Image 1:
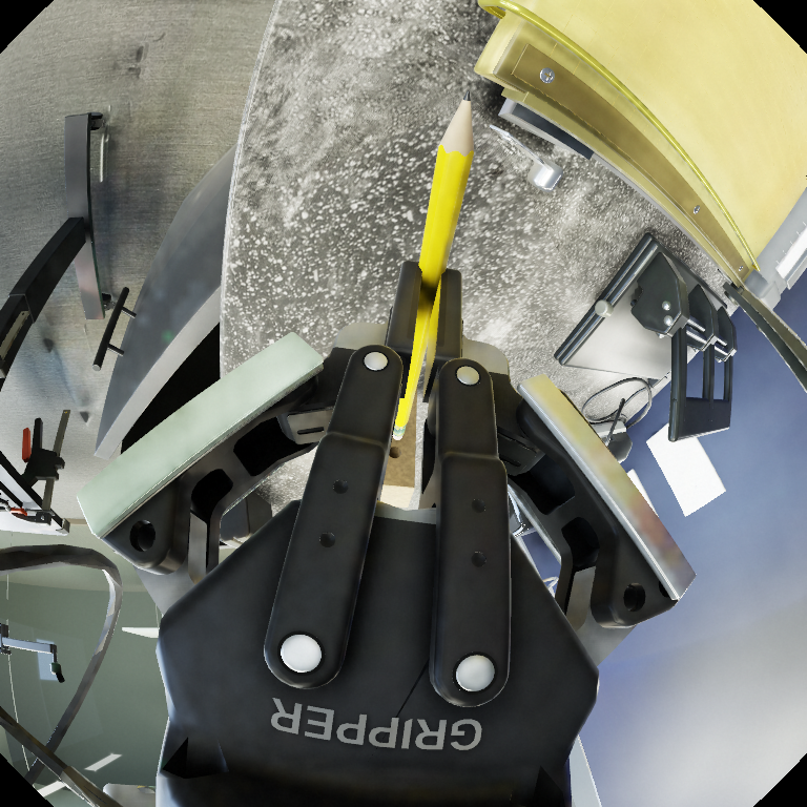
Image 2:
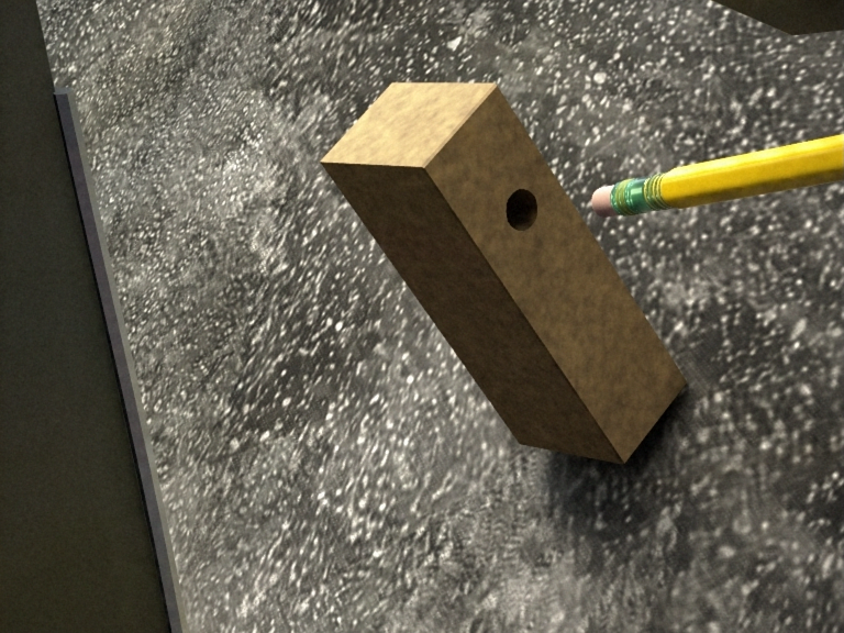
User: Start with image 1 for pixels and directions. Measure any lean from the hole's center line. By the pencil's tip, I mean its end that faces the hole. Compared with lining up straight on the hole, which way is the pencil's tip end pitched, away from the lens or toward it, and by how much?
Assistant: Away from the lens, 11°

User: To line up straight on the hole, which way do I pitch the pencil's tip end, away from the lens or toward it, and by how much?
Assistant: Toward the lens, 11°

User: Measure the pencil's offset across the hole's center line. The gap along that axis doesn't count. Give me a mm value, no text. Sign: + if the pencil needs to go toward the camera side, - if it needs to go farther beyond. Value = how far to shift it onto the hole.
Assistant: -3.1

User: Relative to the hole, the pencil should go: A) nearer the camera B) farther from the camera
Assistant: B
